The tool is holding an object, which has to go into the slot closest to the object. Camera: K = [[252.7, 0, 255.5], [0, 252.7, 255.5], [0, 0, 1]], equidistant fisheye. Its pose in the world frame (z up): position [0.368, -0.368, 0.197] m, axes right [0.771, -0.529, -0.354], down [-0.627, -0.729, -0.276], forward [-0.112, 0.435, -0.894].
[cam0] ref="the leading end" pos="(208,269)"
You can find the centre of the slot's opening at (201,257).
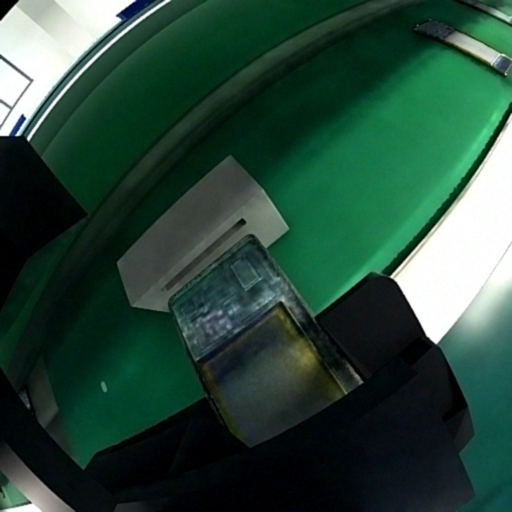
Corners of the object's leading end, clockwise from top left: (167,299), (249,231), (254,237), (174,301)
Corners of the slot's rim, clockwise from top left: (159,290), (242,217), (247,222), (166,292)
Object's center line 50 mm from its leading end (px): (240,329)
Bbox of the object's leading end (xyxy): [167, 231, 254, 301]
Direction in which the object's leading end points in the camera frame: [-0.48, -0.69, 0.55]
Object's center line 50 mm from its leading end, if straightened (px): (245,329)
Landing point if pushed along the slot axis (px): (202,258)
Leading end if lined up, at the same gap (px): (207,268)

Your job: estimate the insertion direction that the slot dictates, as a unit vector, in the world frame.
[0.00, 1.00, 0.00]

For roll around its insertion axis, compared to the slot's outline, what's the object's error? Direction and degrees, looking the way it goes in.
Clockwise 2°

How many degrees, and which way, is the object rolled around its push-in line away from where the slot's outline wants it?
2° clockwise.

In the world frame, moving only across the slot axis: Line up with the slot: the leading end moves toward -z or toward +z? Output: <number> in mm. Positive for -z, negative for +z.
-2.3

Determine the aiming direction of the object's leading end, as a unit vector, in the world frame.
[0.00, 0.99, -0.13]

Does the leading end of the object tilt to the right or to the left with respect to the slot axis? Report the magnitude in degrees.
Right, 3 deg

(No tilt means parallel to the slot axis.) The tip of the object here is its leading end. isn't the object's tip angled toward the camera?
no

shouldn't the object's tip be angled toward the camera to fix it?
yes

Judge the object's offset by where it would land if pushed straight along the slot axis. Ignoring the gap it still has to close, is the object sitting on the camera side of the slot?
No

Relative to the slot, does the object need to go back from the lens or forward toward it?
Forward toward the lens, 2.1 mm.
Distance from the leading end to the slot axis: 2.3 mm
